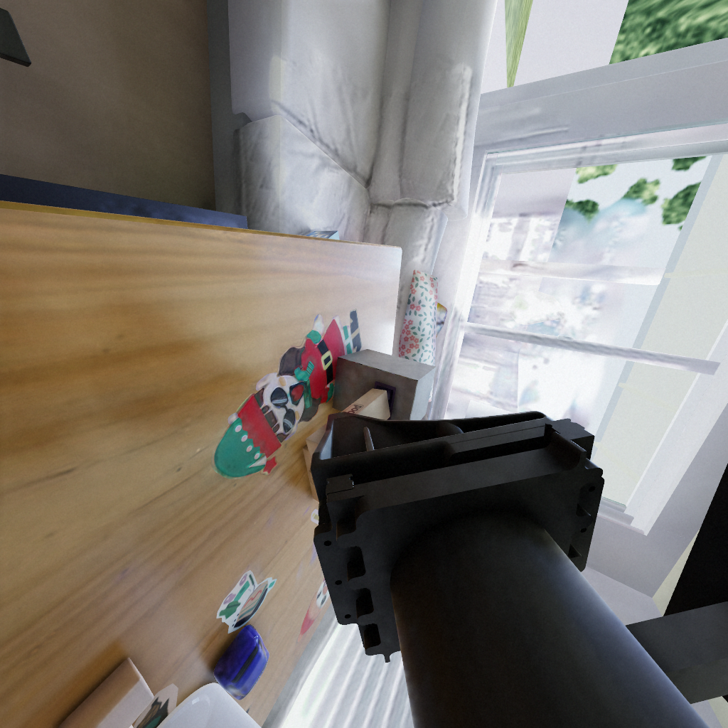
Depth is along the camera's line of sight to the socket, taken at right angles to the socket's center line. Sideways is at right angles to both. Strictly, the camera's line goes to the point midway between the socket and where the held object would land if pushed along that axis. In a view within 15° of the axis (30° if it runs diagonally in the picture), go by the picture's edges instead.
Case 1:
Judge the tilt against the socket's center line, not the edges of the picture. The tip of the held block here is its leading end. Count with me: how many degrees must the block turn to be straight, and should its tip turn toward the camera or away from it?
12 degrees, away from the camera.

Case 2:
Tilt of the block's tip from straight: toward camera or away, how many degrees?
Toward, 12°

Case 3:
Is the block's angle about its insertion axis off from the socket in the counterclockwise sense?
Yes.

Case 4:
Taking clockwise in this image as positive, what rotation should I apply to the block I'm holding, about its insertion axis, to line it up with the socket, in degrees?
+13°

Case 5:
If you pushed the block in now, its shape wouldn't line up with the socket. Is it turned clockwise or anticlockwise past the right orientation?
It's turned anticlockwise past it.

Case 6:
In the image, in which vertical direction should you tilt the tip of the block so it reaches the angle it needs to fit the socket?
Down

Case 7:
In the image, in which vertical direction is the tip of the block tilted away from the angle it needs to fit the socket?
Up

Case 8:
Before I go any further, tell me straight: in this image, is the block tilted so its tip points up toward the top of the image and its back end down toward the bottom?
Yes

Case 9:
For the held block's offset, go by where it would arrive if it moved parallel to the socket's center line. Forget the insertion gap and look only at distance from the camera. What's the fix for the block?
Move it away from the camera.

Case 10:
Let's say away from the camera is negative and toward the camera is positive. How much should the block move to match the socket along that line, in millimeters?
-2 mm
